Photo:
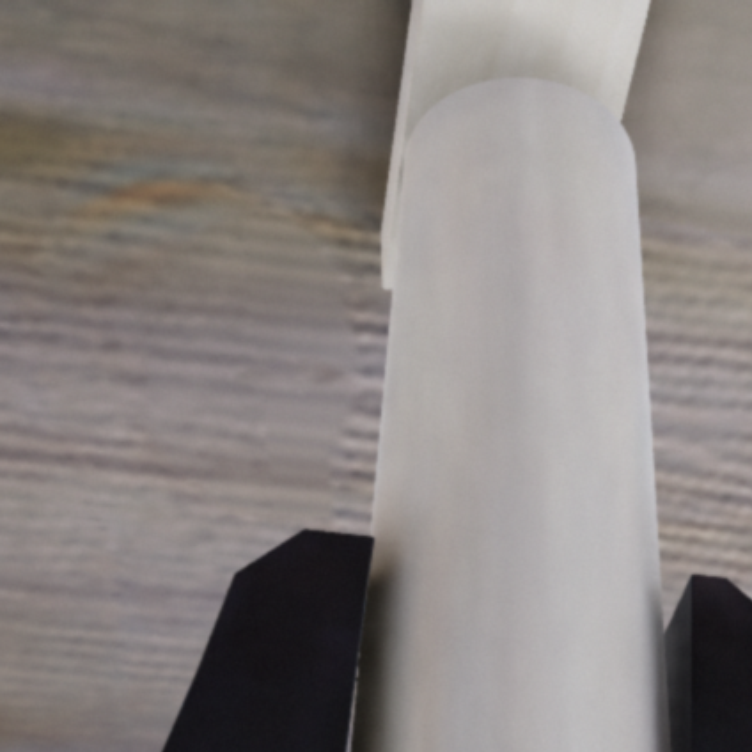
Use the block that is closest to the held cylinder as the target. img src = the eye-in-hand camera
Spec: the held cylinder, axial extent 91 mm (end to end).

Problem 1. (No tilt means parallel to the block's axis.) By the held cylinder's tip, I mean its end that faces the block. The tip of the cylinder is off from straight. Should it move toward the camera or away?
away
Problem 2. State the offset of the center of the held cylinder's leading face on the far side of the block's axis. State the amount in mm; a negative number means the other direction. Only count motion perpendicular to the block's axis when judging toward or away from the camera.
-3
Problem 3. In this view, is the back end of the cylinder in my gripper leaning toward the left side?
Yes
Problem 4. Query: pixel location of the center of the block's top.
(513,127)
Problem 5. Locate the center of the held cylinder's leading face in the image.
(520,169)
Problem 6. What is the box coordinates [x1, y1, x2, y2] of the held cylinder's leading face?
[404, 77, 635, 252]
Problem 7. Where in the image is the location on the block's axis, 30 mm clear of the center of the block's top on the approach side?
(533,256)
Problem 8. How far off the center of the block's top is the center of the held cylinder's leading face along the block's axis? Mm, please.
15 mm
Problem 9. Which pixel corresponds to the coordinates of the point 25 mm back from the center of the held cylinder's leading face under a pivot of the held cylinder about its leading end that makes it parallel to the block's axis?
(538,287)
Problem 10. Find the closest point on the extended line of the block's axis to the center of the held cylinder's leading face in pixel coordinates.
(522,186)
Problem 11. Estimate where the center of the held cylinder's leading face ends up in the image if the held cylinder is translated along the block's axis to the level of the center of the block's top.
(511,111)
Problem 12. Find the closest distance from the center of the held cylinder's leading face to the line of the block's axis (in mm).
3
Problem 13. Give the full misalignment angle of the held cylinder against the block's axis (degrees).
10
